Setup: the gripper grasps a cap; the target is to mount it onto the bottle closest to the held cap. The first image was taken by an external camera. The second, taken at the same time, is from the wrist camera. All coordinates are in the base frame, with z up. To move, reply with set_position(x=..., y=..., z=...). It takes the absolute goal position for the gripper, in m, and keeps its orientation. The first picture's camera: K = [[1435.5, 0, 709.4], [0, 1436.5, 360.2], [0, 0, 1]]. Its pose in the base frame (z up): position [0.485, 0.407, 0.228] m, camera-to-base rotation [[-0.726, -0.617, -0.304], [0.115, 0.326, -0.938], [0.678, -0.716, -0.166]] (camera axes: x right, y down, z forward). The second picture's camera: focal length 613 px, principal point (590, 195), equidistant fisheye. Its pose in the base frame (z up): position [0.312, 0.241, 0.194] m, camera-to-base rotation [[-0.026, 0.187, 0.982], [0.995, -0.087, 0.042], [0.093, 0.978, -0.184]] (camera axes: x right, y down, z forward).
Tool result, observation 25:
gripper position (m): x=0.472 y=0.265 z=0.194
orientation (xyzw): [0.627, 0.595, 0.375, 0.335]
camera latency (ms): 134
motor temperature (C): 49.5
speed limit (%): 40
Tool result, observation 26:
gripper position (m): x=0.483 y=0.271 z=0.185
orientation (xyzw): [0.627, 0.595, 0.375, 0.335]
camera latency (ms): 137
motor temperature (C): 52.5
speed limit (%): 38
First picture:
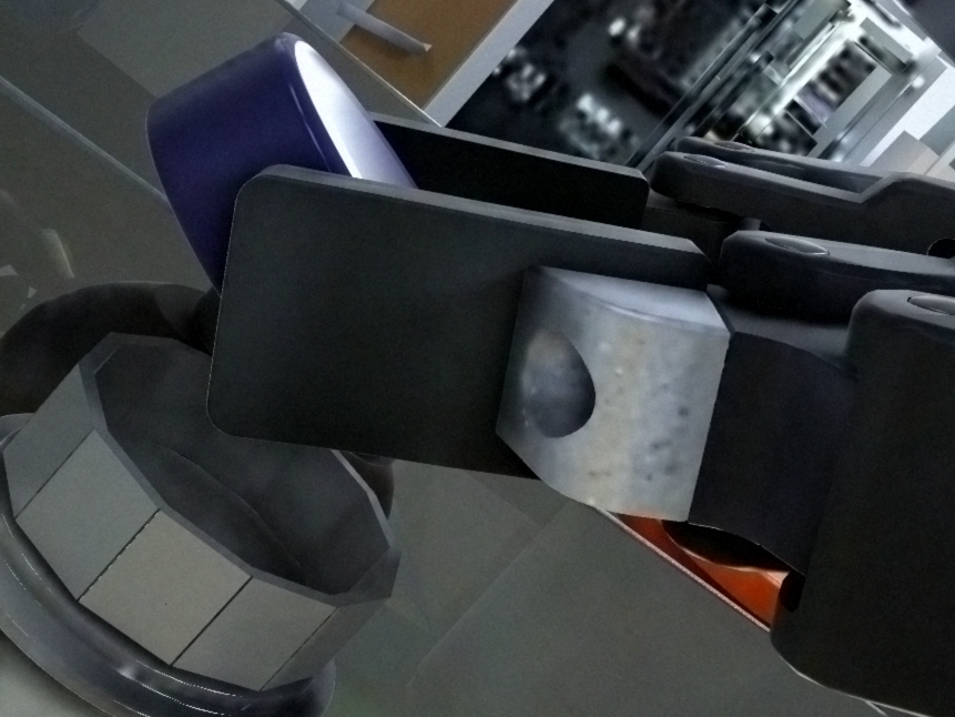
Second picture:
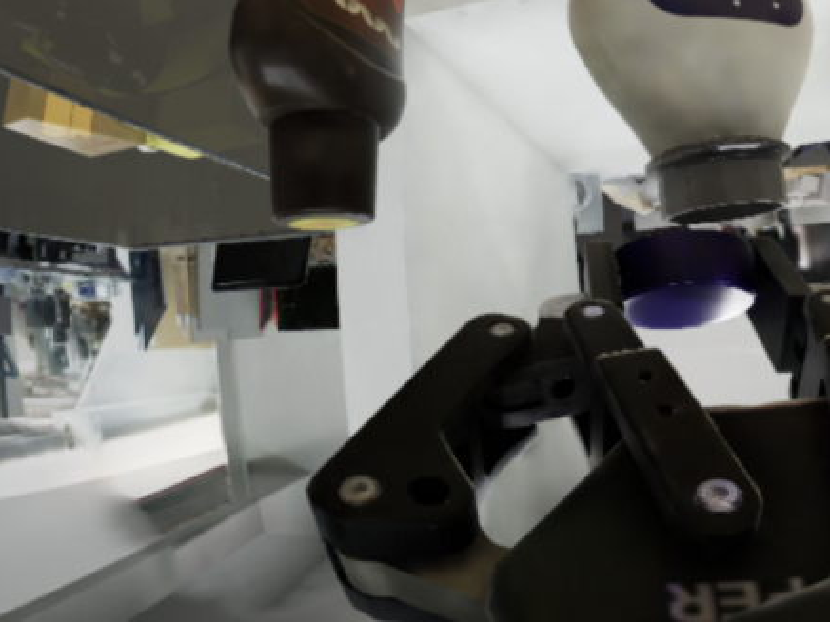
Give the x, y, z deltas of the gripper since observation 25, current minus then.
x=0.011 y=0.006 z=-0.009
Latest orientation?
[0.627, 0.595, 0.375, 0.335]
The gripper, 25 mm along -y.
set_position(x=0.483, y=0.246, z=0.185)
